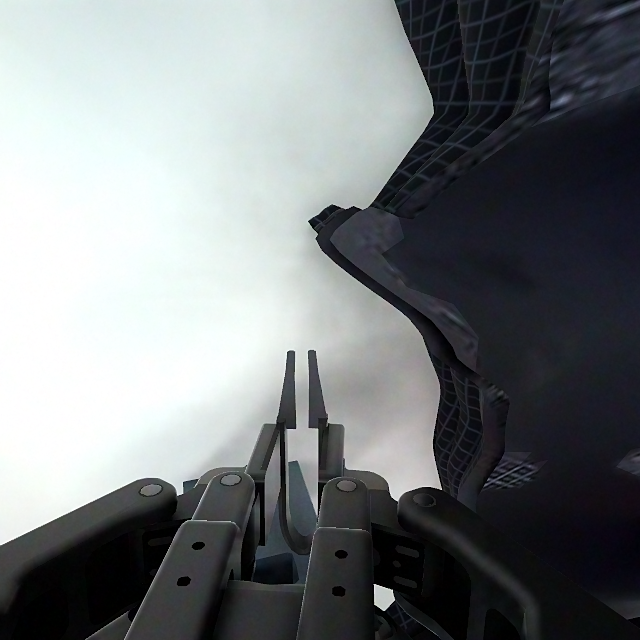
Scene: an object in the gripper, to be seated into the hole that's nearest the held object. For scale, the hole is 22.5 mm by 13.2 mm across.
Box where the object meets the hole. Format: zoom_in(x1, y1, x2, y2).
zoom_in(190, 340, 490, 640)
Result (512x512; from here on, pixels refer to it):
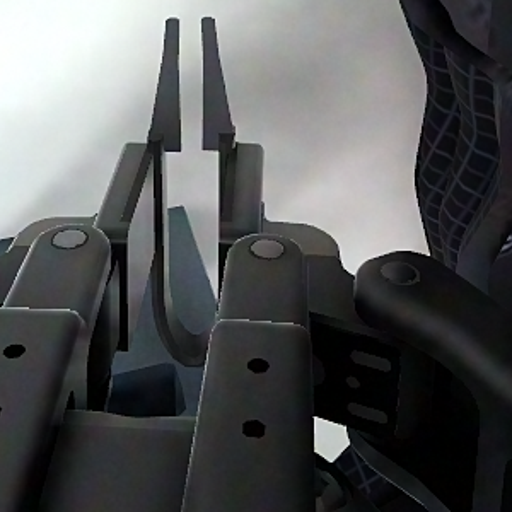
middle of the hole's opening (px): [130, 398]
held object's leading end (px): [194, 356]
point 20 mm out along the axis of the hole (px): [126, 331]
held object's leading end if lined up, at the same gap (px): [129, 378]
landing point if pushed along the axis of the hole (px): [194, 376]
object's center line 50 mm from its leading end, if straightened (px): [193, 170]

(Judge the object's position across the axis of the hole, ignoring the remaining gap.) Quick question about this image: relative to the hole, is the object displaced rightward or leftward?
It's displaced rightward.

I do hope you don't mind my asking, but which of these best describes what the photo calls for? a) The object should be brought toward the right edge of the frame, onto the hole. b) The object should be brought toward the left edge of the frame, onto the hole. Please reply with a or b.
b

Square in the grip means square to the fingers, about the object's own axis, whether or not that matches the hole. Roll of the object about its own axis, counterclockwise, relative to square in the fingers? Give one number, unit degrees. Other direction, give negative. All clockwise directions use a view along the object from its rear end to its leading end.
-0.6

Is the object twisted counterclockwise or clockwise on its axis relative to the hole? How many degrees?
clockwise, 19.7°

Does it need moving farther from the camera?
No.

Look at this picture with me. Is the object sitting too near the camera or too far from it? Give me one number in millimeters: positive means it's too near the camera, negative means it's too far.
-4 mm

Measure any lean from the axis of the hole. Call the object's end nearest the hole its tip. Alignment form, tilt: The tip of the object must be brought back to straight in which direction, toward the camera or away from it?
The tip must be brought back 9.1° away from the camera.

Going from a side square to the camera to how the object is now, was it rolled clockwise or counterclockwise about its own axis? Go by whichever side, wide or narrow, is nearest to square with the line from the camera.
clockwise
